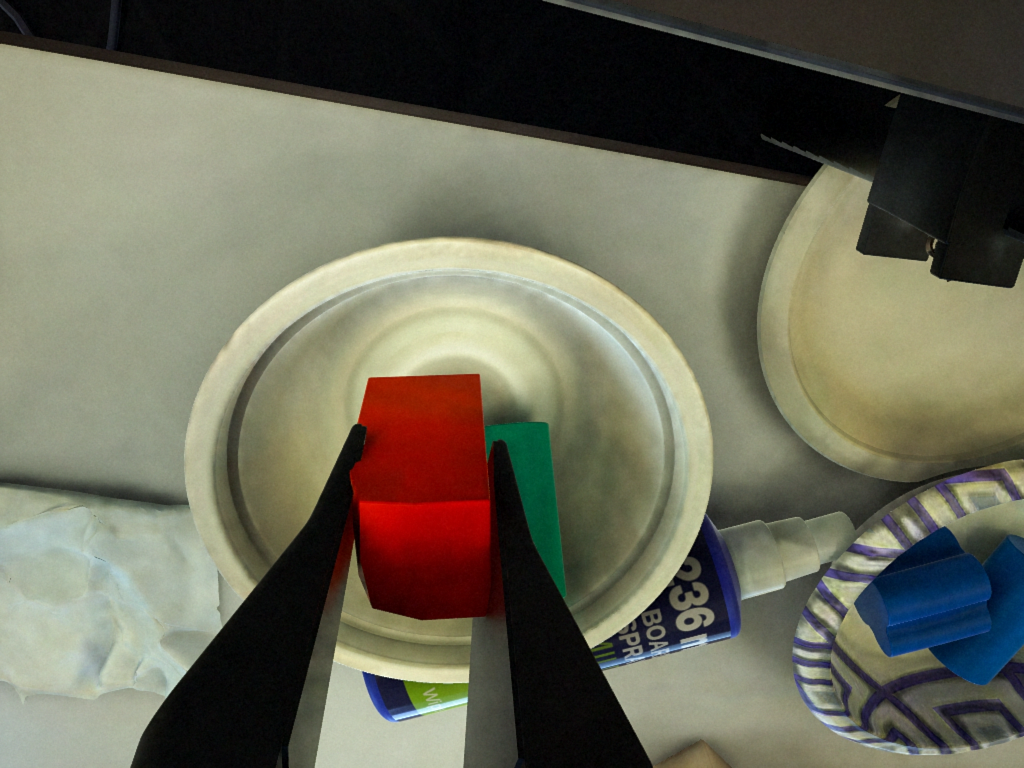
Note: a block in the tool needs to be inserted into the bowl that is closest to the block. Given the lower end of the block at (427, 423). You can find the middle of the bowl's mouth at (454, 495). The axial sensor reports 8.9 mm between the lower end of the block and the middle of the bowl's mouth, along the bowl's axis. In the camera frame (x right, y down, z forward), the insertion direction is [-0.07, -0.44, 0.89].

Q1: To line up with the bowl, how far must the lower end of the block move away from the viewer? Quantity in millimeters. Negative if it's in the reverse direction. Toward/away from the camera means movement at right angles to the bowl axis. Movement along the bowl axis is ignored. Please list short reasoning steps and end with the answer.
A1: Leading end at (427, 423), bowl at (454, 495)
Gap along the axis ≈ 8.9 mm
Pushed straight in, it lands at (428, 408)
Its miss has a component of 86.2 px toward the viewer
Scale that way ≈ 2.97 px/mm
Offset = 86.2 / 2.97 = 29.0 mm
Final answer: 29.0
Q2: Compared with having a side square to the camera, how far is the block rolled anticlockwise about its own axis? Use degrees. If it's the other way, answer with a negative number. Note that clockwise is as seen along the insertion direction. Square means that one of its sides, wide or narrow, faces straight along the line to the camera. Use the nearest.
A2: 6
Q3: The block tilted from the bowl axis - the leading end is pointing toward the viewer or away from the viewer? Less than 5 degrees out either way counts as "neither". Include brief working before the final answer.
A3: If it were straight, the block would be seen about 29° from end-on
It's seen about 28° from end-on
Its back end leans 29 - 28 = 1° toward the viewer, so its leading end points away from the viewer
Final answer: neither
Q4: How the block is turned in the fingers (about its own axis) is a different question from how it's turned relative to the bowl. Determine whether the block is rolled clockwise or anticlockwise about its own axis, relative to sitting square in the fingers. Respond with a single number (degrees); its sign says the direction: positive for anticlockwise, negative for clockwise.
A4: 10
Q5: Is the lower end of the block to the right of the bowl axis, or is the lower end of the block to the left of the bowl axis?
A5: left
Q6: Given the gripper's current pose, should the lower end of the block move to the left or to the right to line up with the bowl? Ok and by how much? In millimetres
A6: 8.4 mm right
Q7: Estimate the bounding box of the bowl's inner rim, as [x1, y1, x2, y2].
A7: [215, 270, 684, 663]
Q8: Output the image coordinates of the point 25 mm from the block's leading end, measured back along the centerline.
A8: (424, 473)
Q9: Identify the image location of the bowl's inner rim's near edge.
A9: (463, 270)
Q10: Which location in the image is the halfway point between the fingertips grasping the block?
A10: (432, 449)
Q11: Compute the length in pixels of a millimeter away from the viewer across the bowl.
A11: 2.8
